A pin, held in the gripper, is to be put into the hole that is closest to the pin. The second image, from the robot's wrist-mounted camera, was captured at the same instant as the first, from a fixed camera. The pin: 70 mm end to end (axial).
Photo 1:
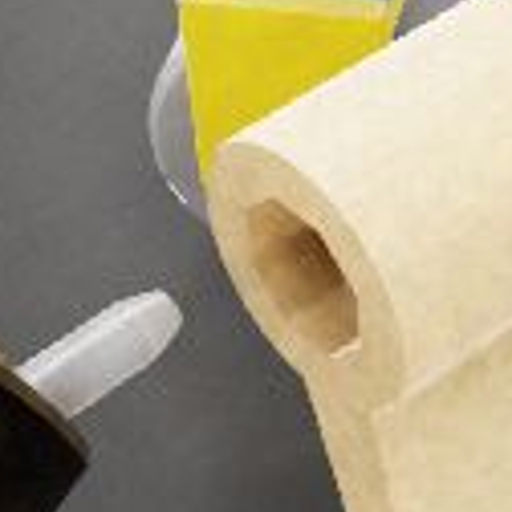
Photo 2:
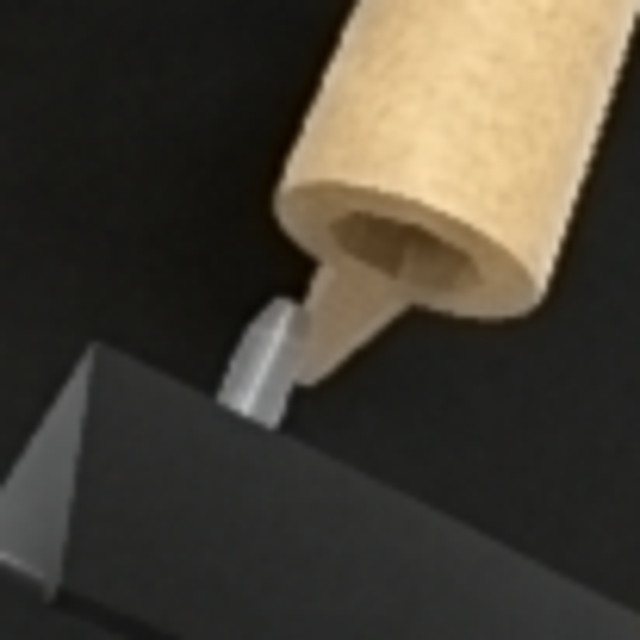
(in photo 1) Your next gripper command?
Swing the pin's tail end 2° toward the top of the picture and 5° to the near side, pivoting on its leading end. Shift the pin 0.39 cm toward the bottom of the picture and 0.71 cm to the near side. Then push it straight in.
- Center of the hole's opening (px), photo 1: (301, 278)
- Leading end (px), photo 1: (170, 307)
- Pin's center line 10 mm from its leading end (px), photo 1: (79, 369)
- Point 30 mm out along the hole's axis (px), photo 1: (19, 455)
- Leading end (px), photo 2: (294, 305)
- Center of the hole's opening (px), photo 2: (405, 253)
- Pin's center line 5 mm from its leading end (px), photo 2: (272, 352)
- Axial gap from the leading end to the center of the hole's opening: 0.90 cm
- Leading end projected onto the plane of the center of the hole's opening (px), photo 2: (327, 223)
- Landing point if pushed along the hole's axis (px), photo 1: (249, 258)
